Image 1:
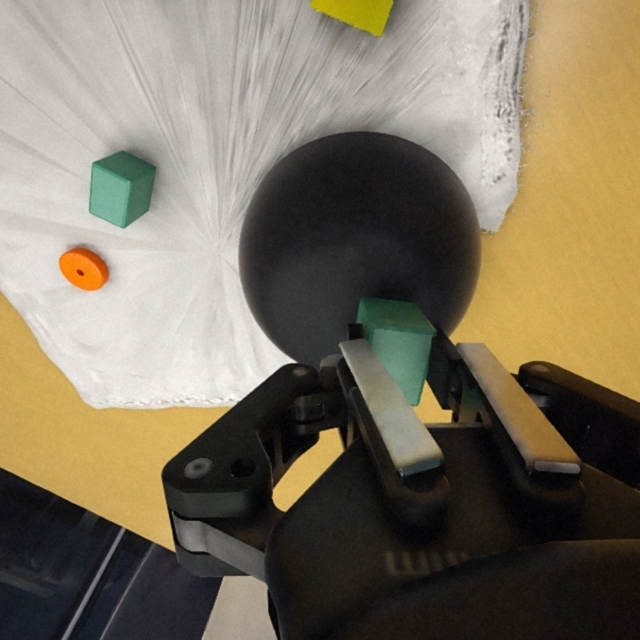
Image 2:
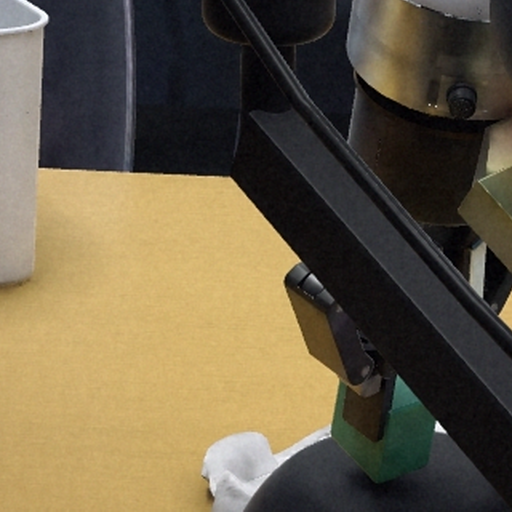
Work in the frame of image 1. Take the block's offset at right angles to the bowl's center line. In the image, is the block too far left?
No

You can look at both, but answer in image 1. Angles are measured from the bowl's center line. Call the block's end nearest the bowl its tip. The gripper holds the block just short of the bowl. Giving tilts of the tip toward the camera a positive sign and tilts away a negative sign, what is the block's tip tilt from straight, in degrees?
-18°

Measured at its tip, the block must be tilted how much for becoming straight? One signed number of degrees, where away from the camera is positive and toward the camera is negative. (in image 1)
-18°

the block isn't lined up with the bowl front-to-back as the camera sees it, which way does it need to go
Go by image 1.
back, away from the camera

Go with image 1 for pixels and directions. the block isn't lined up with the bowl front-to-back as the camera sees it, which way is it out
forward, toward the camera

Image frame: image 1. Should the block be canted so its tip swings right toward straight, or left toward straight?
Right
